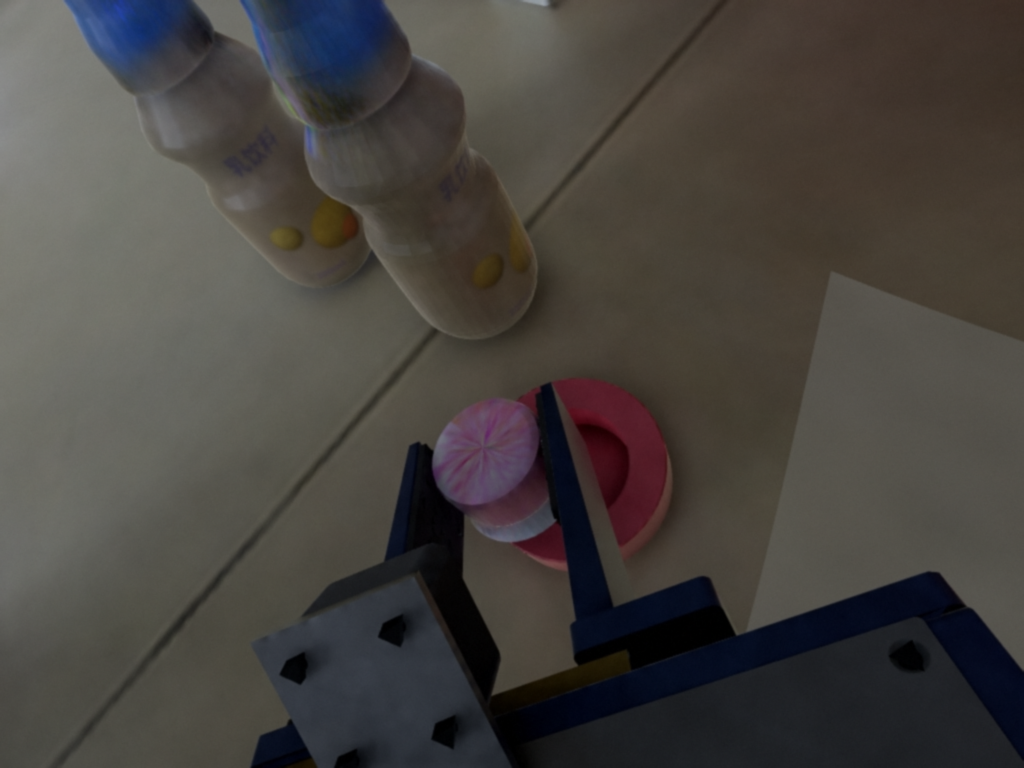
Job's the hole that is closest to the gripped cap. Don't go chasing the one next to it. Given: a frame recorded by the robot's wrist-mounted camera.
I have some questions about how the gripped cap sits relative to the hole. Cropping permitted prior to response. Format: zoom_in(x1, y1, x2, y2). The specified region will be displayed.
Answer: zoom_in(350, 350, 680, 680)
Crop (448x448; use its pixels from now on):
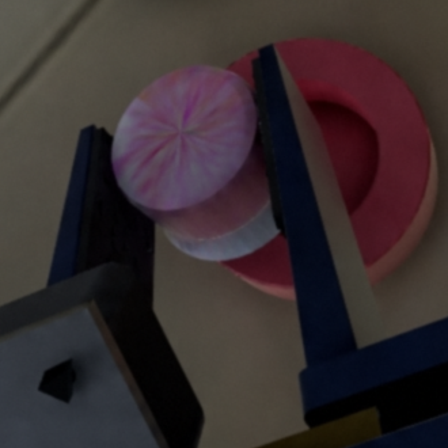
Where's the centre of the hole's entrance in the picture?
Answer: x=296, y=154
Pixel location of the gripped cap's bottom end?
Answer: x=228, y=180
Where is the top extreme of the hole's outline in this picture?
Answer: x=293, y=79
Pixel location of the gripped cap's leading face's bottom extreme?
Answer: x=223, y=260
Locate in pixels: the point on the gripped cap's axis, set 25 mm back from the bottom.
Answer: x=181, y=132
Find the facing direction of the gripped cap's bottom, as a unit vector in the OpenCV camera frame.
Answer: [0.41, 0.53, 0.75]
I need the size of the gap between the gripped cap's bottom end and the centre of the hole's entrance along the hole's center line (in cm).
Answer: 1.75 cm
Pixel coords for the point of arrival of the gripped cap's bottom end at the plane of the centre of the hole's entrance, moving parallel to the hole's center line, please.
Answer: x=248, y=200
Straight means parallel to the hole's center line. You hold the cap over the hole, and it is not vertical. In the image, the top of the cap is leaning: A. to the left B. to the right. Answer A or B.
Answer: A
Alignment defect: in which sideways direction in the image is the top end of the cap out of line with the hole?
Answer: Left
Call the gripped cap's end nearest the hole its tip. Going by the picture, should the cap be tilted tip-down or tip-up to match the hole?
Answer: tip-up
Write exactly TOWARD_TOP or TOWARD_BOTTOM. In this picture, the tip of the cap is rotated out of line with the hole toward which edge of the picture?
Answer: TOWARD_BOTTOM
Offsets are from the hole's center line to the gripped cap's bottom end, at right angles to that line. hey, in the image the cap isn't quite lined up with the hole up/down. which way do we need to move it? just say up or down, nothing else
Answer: up
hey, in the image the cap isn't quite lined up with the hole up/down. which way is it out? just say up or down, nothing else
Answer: down
